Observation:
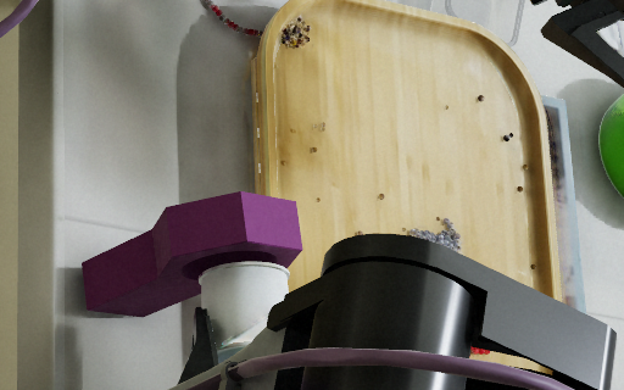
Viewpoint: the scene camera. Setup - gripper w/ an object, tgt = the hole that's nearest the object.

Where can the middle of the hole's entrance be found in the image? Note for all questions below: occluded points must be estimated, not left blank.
(229, 266)
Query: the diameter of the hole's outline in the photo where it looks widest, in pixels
98 px
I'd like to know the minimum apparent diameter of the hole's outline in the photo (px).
28 px
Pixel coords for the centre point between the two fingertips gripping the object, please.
(249, 313)
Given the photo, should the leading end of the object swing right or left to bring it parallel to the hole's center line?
Left
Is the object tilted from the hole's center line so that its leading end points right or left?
Right
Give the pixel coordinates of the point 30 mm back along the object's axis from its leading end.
(246, 329)
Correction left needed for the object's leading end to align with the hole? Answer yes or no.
Yes
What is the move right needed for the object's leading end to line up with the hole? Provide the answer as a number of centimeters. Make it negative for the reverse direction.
-0.72
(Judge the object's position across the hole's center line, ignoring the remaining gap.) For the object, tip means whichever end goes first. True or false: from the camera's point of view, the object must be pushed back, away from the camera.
False
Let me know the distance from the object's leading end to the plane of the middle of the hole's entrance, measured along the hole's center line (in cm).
0.32 cm
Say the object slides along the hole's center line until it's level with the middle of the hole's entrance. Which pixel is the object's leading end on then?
(243, 269)
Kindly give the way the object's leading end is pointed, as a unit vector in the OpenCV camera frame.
[-0.06, -0.94, 0.33]
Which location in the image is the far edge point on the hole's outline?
(231, 279)
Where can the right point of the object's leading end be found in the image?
(289, 272)
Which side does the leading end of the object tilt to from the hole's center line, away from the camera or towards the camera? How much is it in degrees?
Away, 1.5 degrees
